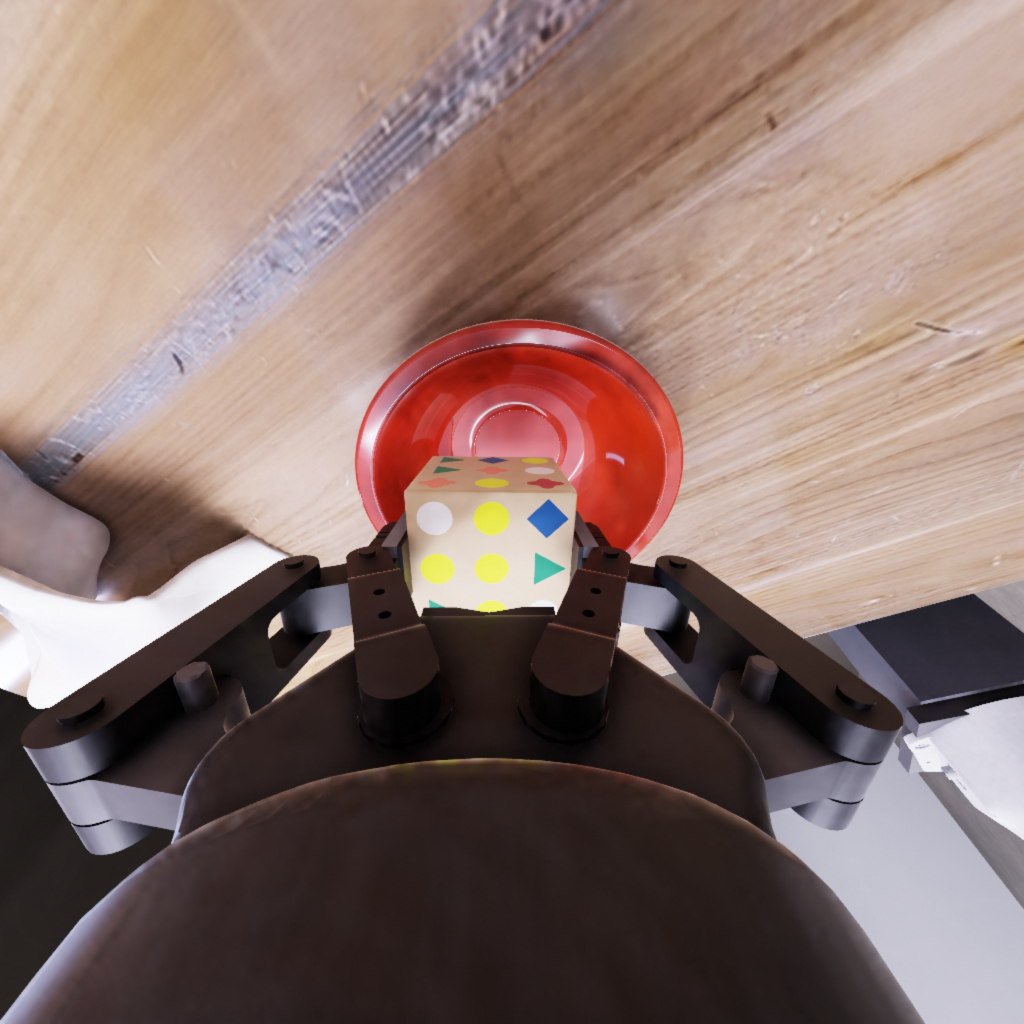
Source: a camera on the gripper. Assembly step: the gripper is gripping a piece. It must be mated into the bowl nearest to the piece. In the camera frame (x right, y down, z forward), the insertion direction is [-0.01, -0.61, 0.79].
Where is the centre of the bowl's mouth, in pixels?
[519, 497]
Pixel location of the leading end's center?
[493, 512]
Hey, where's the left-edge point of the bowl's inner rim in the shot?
[375, 496]
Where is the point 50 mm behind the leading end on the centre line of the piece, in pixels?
[491, 560]
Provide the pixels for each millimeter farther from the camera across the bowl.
1.6
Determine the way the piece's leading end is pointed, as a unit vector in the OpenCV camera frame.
[-0.04, -0.34, 0.94]
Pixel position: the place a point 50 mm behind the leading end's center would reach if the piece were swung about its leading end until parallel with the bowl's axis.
[488, 592]
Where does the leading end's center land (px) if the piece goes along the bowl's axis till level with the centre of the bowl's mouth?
[493, 498]
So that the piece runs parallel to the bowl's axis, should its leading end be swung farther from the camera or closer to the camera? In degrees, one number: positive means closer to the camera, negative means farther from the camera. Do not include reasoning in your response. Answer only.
18
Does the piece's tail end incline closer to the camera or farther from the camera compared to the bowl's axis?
closer
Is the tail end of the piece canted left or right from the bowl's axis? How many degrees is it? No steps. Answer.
right, 2 deg
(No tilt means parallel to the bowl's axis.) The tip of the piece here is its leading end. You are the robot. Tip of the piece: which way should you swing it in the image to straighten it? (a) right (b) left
a
